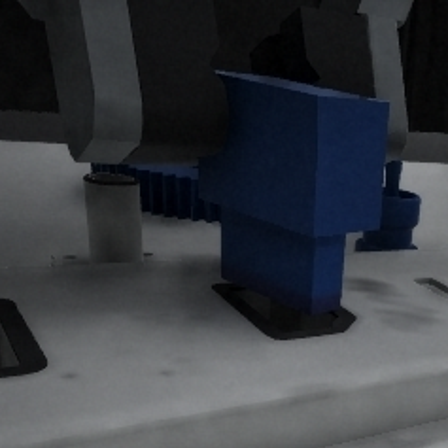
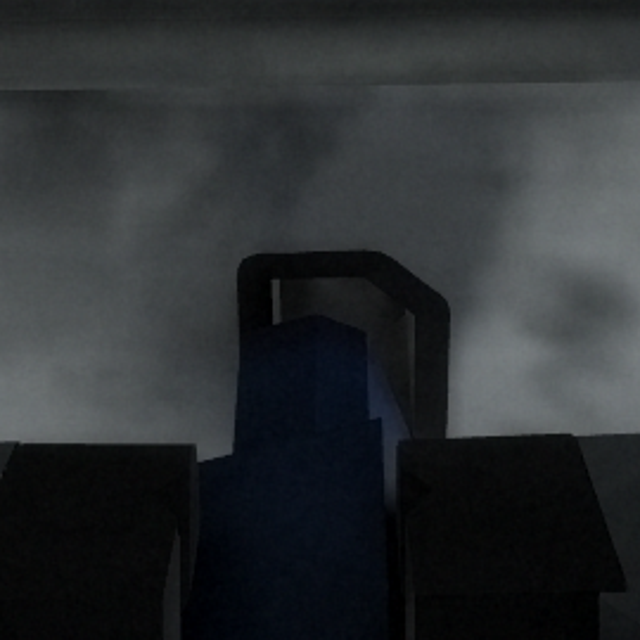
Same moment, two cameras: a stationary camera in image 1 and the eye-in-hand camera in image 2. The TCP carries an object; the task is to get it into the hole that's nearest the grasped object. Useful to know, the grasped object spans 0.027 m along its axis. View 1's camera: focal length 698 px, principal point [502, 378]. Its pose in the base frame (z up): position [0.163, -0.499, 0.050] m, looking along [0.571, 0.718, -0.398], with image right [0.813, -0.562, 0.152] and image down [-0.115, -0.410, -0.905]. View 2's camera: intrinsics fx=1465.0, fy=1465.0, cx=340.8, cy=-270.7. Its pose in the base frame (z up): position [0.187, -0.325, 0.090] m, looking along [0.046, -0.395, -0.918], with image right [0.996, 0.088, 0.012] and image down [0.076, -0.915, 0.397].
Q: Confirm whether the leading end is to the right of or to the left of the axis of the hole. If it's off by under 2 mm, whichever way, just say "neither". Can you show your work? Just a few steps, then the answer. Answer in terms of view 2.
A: Leading end at [338, 410], hole at [344, 379]
Gap along the axis ≈ 2.2 mm
Pushed straight in, it lands at [338, 384]
Its miss has a component of 5.4 px to the left
Scale that way ≈ 14.38 px/mm
Offset = 5.4 / 14.38 = 0.4 mm
Final answer: neither
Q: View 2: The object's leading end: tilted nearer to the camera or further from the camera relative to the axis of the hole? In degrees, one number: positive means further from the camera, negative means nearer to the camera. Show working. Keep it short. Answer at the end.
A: Leading end at [338, 410]
10 mm back along its center line: [340, 544]
If it were straight, that would be at [340, 543]
The difference has a component of 0.8 px further from the camera
At about 11.25 px/mm, that's 0.8 / 11.25 = 0.1 mm
Its rear end leans asin(0.1 / 10) = 1° that way, so its leading end points nearer to the camera
Final answer: -1
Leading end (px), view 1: [286, 291]
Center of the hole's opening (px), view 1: [287, 305]
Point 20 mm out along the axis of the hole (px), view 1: [292, 160]
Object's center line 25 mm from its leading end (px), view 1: [293, 101]
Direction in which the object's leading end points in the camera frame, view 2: [-0.01, -0.40, 0.91]
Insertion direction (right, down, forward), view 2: [-0.01, -0.40, 0.92]
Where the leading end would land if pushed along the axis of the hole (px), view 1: [286, 306]
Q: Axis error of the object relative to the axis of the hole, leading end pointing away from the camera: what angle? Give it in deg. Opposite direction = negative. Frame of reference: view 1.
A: 0
